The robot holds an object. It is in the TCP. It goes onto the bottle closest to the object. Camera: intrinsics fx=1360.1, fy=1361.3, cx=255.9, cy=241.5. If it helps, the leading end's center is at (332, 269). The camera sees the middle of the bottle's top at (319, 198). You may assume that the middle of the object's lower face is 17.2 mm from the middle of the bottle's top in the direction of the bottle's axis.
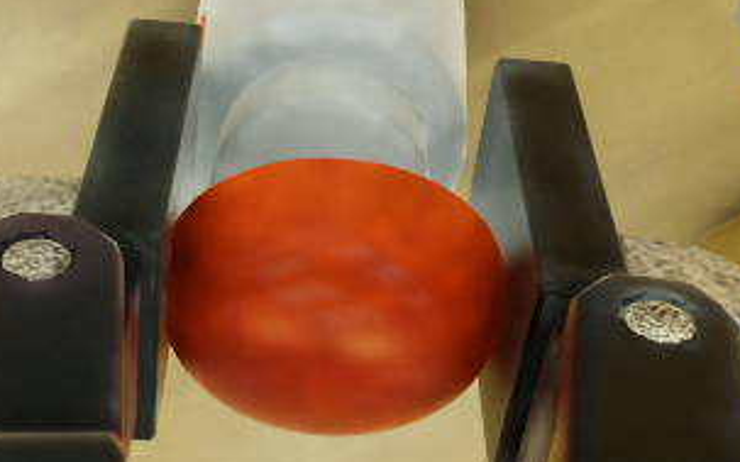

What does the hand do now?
Tilt the object's tail end 20° nearer to the camera, pivoting on its leading end. Shift the object 1.6 mm to the left and 2.3 mm further from the camera. Then push it straight on.
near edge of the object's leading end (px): (339, 153)
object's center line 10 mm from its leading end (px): (327, 363)
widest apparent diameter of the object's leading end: 341 px
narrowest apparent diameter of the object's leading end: 211 px
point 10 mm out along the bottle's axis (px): (315, 249)
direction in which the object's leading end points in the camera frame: [0.08, -0.77, 0.63]
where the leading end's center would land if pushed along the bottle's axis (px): (336, 178)
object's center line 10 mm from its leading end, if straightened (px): (329, 333)
